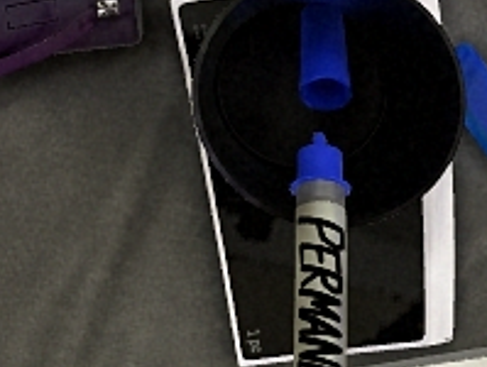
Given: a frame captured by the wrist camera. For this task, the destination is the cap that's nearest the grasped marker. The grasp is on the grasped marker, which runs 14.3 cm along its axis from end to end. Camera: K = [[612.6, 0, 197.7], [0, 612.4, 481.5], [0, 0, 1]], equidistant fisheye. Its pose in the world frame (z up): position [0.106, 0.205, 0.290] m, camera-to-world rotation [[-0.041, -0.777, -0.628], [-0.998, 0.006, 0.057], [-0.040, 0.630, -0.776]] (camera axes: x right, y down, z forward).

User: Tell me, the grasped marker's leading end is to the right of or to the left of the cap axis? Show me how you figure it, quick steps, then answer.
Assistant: Leading end at (319, 133), cap at (325, 93)
Gap along the axis ≈ 28.2 mm
Pushed straight in, it lands at (317, 72)
Its miss has a component of 7.4 px to the left
Scale that way ≈ 3.0 px/mm
Offset = 7.4 / 3.0 = 2.5 mm
Answer: left
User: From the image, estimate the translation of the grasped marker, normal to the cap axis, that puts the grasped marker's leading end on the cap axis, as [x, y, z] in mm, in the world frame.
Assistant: [-7.4, -3.7, -6.3]
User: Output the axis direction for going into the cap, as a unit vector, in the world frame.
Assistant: [0.67, -0.08, -0.74]
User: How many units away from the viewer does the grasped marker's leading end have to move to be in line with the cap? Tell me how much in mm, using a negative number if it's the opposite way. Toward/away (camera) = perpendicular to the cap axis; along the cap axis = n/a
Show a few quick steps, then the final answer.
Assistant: Leading end at (319, 133), cap at (325, 93)
Gap along the axis ≈ 28.2 mm
Pushed straight in, it lands at (317, 72)
Its miss has a component of 20.6 px toward the viewer
Scale that way ≈ 2.04 px/mm
Offset = 20.6 / 2.04 = 10.1 mm
Answer: 10.1
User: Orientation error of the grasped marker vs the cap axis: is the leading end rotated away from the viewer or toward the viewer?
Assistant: toward
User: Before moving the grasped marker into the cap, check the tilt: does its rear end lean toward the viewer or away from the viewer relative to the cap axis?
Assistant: away
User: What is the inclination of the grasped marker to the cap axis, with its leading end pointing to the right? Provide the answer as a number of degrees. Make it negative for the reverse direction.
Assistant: 0
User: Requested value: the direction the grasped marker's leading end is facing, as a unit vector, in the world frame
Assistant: [0.80, -0.05, -0.60]
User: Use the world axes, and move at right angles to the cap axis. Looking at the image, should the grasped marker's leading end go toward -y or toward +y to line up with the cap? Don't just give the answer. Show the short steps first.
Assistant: Move to the right ≈ 2.4 mm, along [0.04, -0.99, 0.14]
Move away from the viewer ≈ 10.1 mm, along [-0.74, -0.13, -0.66]
y: 2.4 × -0.99 + 10.1 × -0.13 = -3.7 mm
Answer: -y
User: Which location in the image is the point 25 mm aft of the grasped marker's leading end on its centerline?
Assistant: (320, 205)
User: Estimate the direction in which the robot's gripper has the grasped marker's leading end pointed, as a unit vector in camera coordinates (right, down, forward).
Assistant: [0.04, -1.00, -0.04]
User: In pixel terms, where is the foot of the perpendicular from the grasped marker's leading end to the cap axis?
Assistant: (327, 153)
